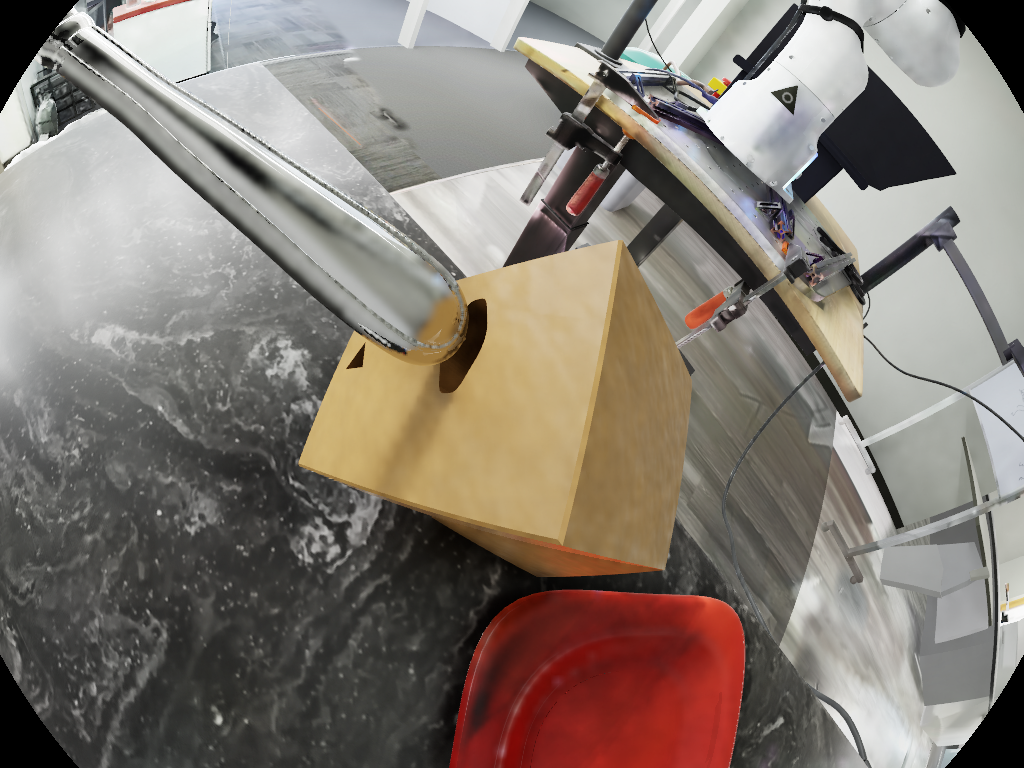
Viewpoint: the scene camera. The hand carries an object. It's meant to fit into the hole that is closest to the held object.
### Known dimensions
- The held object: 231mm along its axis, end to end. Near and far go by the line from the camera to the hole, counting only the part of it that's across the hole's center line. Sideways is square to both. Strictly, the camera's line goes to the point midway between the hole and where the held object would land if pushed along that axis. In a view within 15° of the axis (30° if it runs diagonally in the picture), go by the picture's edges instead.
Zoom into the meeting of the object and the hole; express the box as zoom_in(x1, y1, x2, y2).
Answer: zoom_in(170, 100, 540, 470)
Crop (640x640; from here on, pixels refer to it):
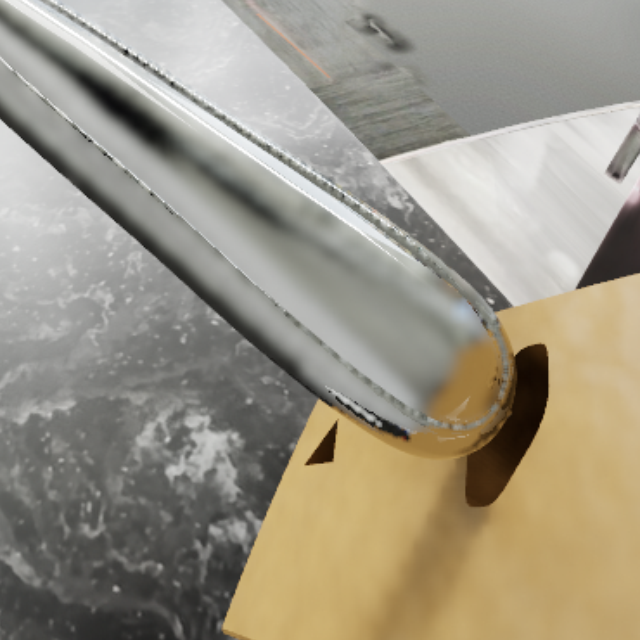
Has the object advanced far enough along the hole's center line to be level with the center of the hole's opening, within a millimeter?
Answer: Yes
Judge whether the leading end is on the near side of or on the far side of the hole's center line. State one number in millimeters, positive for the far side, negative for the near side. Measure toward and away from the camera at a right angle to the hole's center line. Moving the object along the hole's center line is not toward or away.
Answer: 0
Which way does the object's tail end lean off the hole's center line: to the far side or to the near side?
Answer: Far side
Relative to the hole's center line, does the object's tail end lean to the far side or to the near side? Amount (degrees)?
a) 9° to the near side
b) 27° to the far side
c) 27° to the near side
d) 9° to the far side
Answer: d
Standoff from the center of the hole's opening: 1 mm
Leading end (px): (502, 416)
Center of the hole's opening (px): (507, 420)
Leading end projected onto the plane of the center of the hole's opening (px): (507, 419)
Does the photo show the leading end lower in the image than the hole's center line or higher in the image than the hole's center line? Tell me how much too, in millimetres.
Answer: 0 mm
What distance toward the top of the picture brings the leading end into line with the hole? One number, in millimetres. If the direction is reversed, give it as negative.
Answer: 0
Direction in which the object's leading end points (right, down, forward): [0.66, 0.50, 0.57]
